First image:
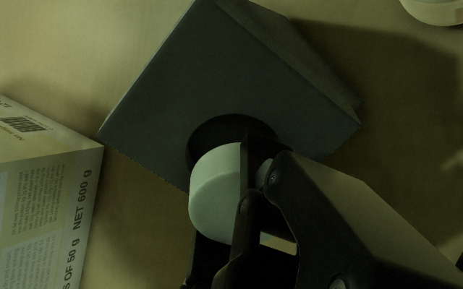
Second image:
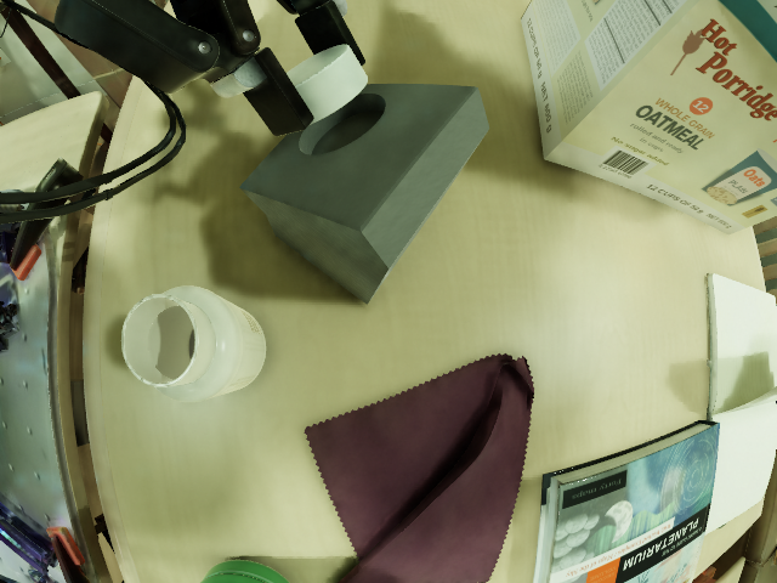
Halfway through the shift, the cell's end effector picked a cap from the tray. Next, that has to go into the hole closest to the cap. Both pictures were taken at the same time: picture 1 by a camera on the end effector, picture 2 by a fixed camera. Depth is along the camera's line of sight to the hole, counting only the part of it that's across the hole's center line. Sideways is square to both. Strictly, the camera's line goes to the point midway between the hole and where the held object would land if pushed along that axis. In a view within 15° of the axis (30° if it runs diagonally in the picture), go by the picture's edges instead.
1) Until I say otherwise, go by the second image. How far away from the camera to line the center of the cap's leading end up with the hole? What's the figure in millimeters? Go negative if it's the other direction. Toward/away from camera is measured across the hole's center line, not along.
-6.8

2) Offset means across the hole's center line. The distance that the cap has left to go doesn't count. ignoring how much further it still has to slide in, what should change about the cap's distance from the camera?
make it closer

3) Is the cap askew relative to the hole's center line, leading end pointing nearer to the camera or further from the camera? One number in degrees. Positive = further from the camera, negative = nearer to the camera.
-5

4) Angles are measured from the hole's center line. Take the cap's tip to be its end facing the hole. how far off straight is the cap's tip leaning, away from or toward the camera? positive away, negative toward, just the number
-5°

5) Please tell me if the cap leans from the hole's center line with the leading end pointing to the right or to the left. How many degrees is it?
right, 1°

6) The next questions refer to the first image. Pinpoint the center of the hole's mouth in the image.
[234, 157]

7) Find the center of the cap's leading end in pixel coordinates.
[240, 182]

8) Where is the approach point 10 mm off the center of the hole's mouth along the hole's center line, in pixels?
[233, 169]

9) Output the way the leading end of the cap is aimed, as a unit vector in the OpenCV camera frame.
[-0.02, -0.59, 0.81]

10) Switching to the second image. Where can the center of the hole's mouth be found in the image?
[340, 121]

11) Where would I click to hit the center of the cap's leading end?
[325, 100]

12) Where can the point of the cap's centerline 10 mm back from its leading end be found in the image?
[314, 83]

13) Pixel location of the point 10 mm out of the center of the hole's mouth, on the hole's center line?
[330, 105]

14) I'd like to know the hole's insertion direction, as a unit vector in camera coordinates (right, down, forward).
[0.39, 0.47, 0.80]

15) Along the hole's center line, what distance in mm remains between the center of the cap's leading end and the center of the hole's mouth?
10.7 mm

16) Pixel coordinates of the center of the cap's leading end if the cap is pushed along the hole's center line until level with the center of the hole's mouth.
[336, 117]

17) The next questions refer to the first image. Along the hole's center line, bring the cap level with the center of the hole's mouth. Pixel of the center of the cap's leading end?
[239, 168]

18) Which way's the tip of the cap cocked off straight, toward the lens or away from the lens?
Toward

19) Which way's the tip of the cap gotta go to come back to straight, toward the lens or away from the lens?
Away
